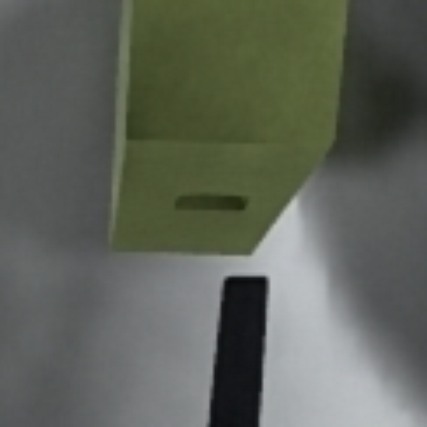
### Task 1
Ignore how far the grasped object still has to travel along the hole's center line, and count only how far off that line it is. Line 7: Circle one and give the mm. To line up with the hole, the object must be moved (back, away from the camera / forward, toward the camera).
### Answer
Forward, toward the camera, 4 mm

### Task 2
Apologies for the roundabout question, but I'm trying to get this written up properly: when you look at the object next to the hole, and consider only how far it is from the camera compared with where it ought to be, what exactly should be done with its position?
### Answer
Move it closer to the camera

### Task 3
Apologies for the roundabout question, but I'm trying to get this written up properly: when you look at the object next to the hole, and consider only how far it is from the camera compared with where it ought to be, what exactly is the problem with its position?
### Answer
It's too far from the camera

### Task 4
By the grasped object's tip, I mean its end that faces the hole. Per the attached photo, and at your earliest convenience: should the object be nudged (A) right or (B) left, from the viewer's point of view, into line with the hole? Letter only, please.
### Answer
B

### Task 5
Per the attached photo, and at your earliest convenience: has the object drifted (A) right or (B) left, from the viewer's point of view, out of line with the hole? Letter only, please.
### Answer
A

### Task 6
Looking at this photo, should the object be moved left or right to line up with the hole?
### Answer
It should be moved left.
